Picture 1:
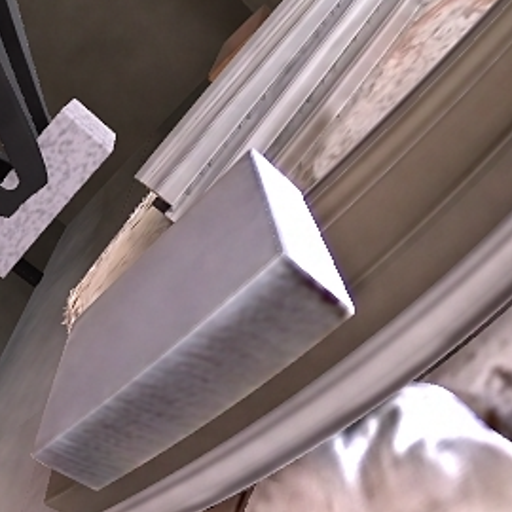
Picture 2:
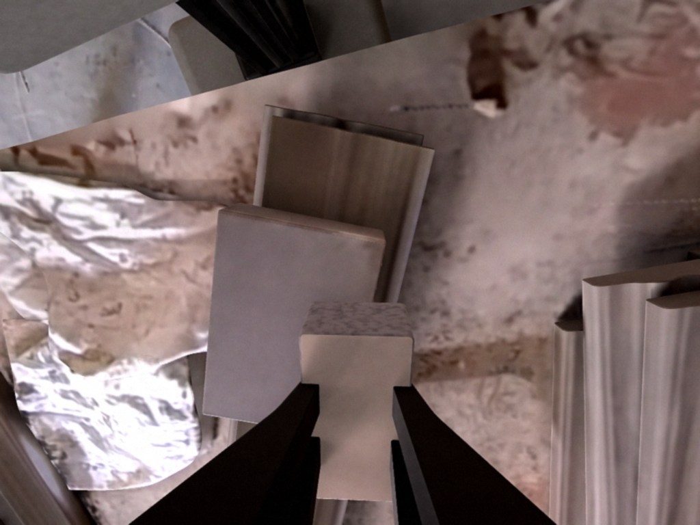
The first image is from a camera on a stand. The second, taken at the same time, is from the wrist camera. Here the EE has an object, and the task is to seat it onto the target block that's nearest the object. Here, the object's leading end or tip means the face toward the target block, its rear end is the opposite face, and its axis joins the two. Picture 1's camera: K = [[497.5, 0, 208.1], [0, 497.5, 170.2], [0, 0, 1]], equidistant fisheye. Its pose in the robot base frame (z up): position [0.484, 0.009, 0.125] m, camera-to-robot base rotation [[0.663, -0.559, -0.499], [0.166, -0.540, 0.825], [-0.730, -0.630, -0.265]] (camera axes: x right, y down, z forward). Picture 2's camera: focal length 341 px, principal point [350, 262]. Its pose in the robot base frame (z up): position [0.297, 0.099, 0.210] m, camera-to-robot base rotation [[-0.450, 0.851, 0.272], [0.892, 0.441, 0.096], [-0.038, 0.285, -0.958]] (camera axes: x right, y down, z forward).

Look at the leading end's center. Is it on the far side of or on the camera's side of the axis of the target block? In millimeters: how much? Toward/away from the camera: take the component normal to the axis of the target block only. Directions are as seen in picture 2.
Camera's side, 10 mm
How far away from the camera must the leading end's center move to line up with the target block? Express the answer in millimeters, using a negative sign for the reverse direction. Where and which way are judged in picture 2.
10
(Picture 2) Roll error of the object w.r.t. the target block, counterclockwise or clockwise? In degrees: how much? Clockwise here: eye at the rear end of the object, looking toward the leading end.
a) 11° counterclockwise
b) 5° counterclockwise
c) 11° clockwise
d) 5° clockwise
a
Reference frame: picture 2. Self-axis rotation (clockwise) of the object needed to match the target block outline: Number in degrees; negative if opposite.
11
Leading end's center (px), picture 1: [60, 204]
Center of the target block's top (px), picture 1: [141, 299]
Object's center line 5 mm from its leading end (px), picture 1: [49, 195]
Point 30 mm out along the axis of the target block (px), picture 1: [60, 238]
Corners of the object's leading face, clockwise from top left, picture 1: [116, 134], [113, 150], [2, 280], [20, 246]
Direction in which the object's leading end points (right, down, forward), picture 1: [0.72, 0.64, 0.27]
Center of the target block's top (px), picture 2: [285, 336]
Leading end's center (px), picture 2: [356, 380]
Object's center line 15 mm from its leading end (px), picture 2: [355, 412]
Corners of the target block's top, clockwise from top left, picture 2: [216, 208], [388, 242], [341, 441], [200, 415]
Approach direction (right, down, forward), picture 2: [0.04, -0.29, 0.96]
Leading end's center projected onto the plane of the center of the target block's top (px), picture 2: [358, 332]
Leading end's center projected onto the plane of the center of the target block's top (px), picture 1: [134, 262]
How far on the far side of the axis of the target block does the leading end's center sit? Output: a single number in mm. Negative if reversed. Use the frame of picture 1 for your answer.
31
